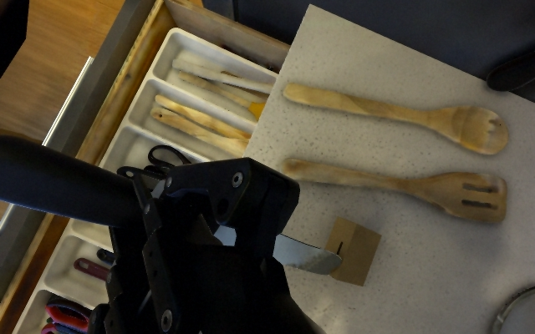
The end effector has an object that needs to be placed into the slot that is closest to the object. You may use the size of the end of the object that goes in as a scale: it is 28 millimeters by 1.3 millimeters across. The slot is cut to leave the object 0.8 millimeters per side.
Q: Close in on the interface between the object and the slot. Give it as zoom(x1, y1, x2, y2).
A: zoom(260, 214, 380, 334)
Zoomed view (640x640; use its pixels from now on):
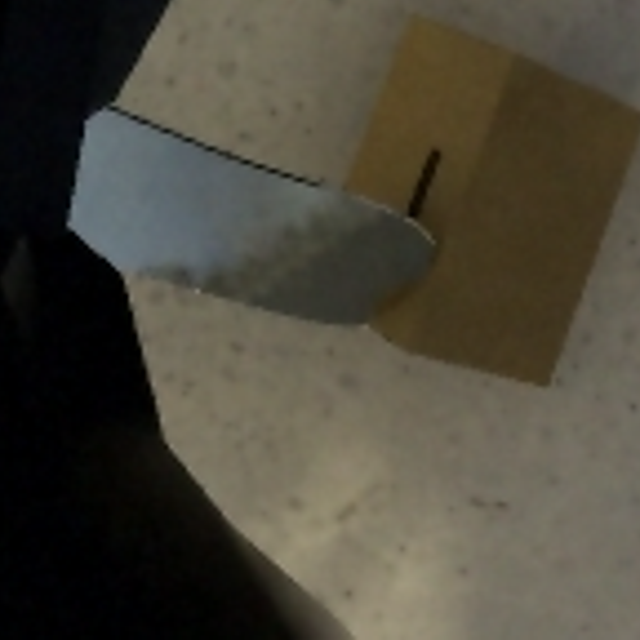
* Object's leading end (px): (415, 285)
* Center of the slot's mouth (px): (410, 218)
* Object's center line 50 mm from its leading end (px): (236, 232)
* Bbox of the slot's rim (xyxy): [381, 148, 440, 291]
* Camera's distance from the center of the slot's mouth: 29.8 cm
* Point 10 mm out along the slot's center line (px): (378, 208)
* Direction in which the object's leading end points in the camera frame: [0.76, 0.38, 0.52]
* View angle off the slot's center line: 38 degrees
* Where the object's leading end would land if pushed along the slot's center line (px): (416, 285)
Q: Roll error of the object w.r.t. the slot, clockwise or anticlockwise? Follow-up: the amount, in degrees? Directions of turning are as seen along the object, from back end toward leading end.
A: Clockwise, 21 degrees
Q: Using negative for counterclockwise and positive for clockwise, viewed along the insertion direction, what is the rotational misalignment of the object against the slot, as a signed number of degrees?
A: +21°
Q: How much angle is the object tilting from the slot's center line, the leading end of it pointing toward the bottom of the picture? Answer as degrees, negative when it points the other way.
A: 0
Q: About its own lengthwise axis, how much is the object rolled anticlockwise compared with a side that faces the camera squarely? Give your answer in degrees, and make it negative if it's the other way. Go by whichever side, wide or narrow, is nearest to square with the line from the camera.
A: -33
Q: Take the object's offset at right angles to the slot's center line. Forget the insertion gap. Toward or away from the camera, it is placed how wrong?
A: Too much toward the camera
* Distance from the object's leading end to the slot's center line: 12.5 mm
